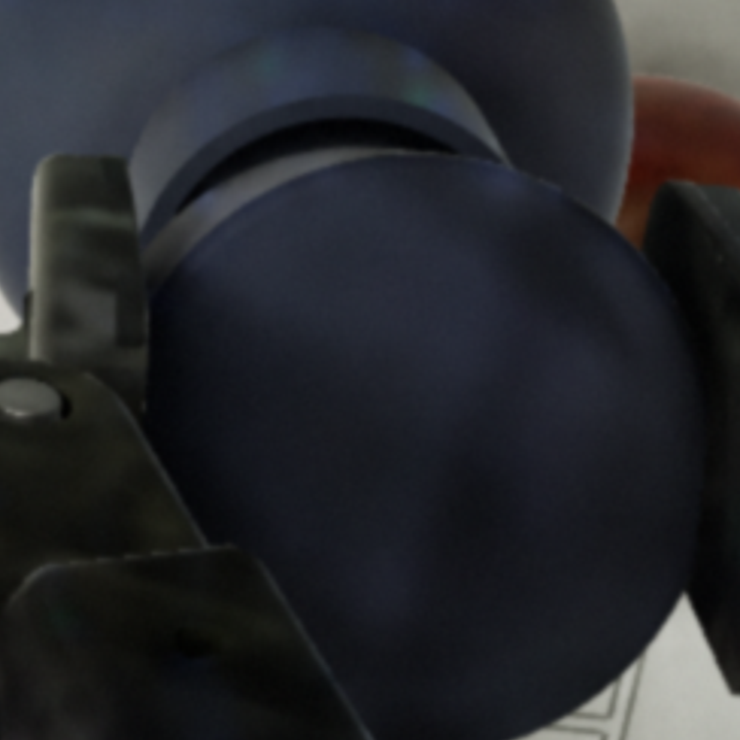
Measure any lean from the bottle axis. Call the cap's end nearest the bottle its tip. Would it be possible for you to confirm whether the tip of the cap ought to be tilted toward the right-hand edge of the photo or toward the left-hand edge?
It ought to be tilted toward the right-hand edge.

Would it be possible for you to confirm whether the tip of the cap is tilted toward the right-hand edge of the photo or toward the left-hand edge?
It is tilted toward the left-hand edge.

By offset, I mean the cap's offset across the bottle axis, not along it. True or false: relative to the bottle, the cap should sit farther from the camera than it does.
False

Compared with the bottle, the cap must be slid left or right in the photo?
Right

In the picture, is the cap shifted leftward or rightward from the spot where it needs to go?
It's shifted leftward.

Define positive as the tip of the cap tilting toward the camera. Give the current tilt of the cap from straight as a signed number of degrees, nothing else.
-17
